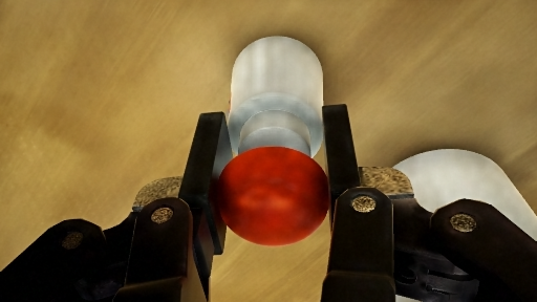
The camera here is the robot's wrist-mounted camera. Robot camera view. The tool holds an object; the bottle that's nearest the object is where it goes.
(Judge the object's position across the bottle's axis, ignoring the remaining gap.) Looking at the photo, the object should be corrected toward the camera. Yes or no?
No
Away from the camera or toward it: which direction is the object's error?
Toward the camera.
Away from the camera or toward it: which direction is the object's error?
Toward the camera.
